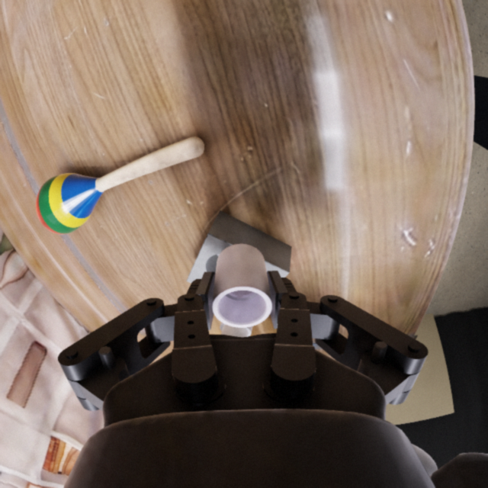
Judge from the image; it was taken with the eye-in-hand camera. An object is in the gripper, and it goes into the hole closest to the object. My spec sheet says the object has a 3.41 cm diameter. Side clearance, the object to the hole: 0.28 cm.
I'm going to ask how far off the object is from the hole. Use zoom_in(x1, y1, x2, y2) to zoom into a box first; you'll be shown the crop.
zoom_in(140, 140, 350, 350)
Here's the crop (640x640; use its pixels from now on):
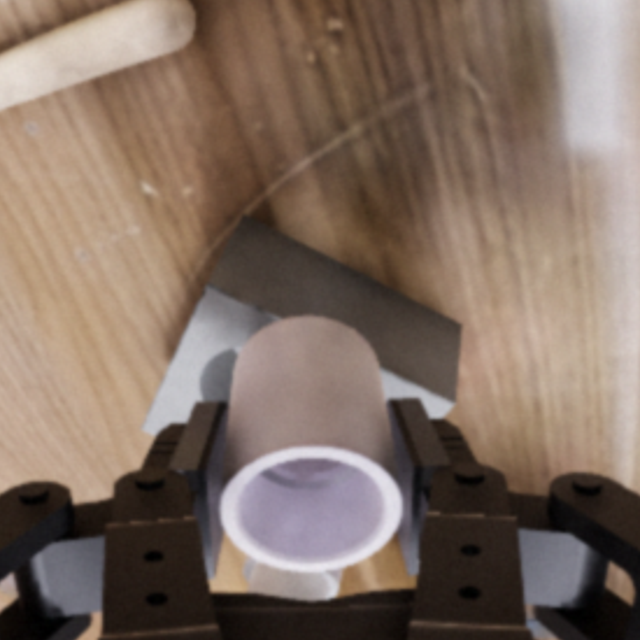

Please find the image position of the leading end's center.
(306, 377)

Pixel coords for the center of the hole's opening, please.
(268, 400)

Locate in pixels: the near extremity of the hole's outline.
(283, 351)

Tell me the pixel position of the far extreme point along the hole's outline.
(255, 442)

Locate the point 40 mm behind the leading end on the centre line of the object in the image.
(310, 500)

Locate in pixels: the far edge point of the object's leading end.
(290, 433)

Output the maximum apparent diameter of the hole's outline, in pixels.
144 px

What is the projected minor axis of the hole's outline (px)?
95 px

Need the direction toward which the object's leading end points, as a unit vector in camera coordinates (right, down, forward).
[-0.03, -0.51, 0.86]

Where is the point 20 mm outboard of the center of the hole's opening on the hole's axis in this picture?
(249, 455)

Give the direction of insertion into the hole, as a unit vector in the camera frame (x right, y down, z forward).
[0.20, -0.63, 0.75]

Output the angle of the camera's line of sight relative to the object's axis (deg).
35.4 degrees

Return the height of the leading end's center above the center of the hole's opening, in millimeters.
15.6 mm

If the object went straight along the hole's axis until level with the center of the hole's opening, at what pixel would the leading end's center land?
(319, 334)

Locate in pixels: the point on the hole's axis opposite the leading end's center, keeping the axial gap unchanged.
(253, 442)

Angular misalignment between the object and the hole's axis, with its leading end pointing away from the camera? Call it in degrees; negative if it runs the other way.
12.5

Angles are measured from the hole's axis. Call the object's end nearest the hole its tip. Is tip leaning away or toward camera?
away

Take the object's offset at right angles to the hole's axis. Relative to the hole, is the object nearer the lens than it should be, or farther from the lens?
Nearer

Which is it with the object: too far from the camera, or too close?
Too close to the camera, 29.4 mm.
